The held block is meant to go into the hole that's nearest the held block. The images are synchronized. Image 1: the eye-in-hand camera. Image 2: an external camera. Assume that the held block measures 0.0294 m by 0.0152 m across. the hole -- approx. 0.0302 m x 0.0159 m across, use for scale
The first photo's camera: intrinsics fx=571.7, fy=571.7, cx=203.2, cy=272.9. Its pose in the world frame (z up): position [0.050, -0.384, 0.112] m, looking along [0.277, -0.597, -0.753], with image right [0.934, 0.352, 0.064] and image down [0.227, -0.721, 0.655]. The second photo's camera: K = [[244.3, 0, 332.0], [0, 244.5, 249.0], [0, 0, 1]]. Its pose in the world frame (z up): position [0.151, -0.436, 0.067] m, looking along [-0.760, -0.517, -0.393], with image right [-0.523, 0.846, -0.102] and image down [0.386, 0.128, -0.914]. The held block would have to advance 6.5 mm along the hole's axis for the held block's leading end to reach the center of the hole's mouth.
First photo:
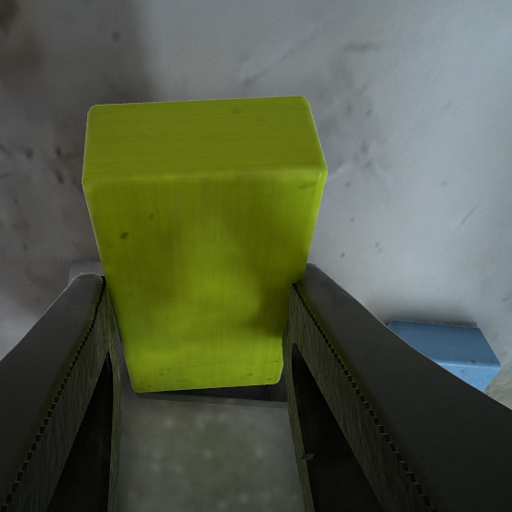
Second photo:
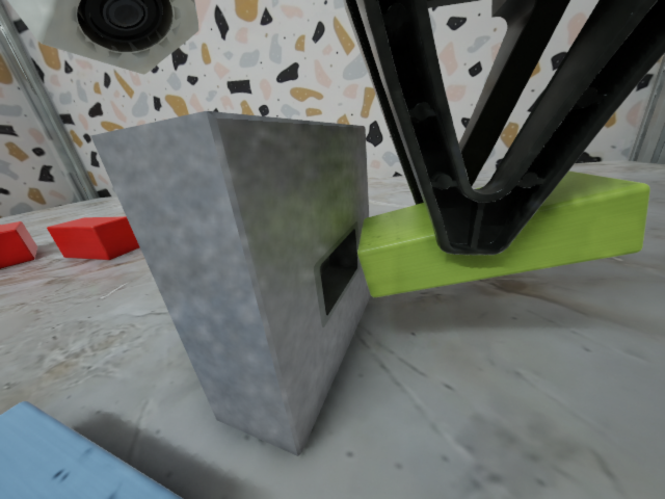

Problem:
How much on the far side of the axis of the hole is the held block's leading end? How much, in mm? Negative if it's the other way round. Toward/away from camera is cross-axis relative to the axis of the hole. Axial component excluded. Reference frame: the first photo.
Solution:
-4.2

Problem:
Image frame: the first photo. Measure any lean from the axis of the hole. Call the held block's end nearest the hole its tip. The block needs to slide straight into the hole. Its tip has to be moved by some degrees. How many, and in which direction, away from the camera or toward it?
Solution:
16 degrees, toward the camera.

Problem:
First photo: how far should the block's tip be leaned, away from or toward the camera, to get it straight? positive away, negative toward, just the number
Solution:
-16°

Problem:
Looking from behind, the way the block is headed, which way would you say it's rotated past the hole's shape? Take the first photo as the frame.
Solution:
Counterclockwise.

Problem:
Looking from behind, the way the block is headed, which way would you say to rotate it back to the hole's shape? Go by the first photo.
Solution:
Clockwise.

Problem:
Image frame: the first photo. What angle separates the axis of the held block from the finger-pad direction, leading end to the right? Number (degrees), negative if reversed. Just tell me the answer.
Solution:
-1
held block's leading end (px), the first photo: (204, 356)
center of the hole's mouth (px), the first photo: (219, 367)
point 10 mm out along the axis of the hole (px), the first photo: (229, 336)
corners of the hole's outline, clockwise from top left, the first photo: (151, 334), (280, 346), (292, 402), (150, 392)
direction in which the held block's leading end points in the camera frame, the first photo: [0.01, 0.59, 0.81]
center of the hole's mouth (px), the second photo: (342, 266)
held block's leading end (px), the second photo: (366, 253)
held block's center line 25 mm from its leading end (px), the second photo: (450, 234)
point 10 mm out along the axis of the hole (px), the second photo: (374, 269)
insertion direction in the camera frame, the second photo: [-0.92, -0.06, 0.38]
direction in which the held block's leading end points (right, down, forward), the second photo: [-0.93, 0.22, 0.28]
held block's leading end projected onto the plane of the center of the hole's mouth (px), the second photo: (347, 252)
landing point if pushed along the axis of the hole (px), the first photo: (198, 376)

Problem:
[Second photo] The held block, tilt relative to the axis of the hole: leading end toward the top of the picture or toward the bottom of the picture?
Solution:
down

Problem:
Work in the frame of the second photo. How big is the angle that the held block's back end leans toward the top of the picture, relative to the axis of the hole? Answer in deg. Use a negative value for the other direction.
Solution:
17

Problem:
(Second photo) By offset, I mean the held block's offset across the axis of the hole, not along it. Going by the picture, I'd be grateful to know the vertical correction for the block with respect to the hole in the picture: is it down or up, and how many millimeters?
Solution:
Down, 4.8 mm

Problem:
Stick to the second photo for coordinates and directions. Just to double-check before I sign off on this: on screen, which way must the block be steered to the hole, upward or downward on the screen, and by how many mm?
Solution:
Downward, 4.8 mm

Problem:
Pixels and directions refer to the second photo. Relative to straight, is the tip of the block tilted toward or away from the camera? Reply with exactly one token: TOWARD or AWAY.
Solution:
TOWARD

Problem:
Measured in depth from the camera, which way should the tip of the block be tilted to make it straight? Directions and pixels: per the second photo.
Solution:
Away from the camera
